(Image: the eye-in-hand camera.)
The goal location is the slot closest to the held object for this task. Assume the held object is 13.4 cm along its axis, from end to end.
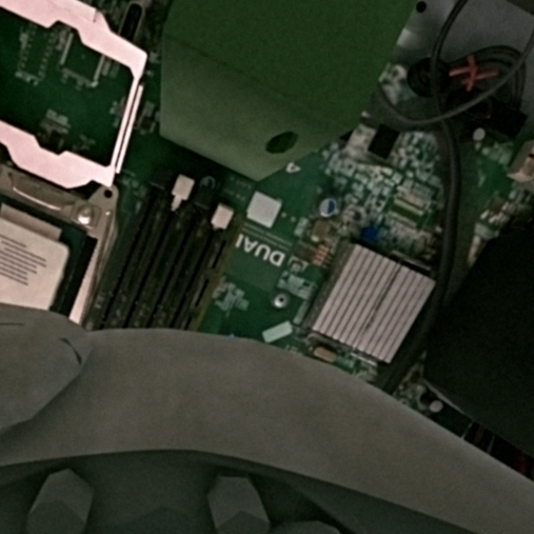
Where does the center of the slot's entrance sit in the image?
(280, 143)
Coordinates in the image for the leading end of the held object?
(238, 216)
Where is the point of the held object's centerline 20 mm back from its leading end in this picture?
(211, 276)
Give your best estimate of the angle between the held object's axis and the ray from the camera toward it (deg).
80
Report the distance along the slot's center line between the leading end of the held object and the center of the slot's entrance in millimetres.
23.4 mm
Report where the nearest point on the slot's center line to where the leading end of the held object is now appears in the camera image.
(246, 219)
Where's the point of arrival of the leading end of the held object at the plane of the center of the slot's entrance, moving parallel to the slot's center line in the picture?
(271, 142)
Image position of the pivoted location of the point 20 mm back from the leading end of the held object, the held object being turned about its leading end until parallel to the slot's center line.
(211, 276)
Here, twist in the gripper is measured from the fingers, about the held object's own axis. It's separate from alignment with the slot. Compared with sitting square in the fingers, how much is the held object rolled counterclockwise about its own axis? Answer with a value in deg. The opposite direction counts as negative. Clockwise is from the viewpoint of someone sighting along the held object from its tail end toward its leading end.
-1
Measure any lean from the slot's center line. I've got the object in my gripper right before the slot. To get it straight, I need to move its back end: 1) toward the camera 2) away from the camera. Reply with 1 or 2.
2
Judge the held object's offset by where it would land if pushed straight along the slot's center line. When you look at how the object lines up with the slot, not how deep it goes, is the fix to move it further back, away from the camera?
No
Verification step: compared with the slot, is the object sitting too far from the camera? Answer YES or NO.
YES
